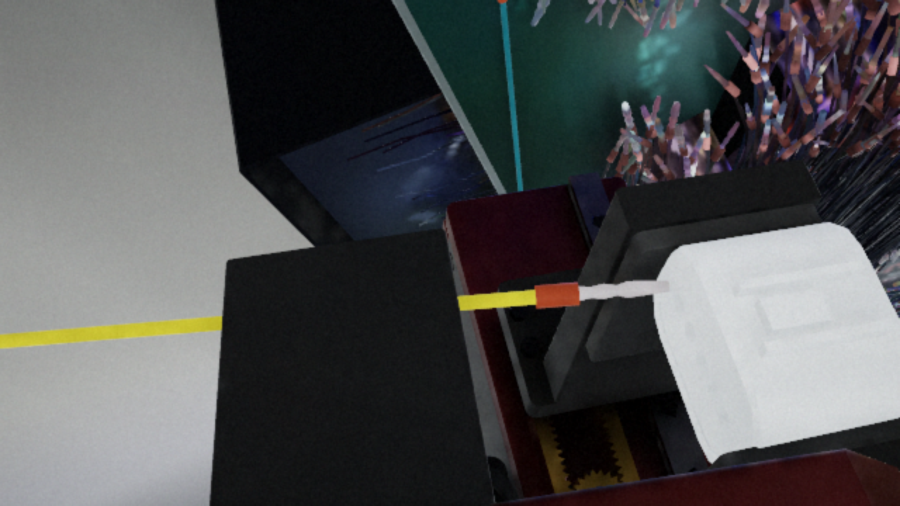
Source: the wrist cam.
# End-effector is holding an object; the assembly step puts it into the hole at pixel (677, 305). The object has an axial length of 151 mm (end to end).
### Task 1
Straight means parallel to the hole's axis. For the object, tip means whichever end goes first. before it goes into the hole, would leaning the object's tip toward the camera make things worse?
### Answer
yes

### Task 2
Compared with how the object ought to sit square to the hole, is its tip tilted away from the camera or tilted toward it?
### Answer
Toward it

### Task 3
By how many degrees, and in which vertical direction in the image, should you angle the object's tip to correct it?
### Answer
5° up

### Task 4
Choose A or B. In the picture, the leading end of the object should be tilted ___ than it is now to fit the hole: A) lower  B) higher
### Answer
B

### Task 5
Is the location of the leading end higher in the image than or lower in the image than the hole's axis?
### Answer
Higher

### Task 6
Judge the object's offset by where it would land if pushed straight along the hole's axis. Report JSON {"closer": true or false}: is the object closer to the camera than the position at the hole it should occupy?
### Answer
{"closer": true}

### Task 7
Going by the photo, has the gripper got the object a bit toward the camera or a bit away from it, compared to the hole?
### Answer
A bit toward the camera, 2 mm.

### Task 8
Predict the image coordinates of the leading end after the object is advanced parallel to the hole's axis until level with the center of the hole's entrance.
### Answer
x=678, y=284

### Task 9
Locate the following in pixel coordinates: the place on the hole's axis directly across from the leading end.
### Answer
x=667, y=307
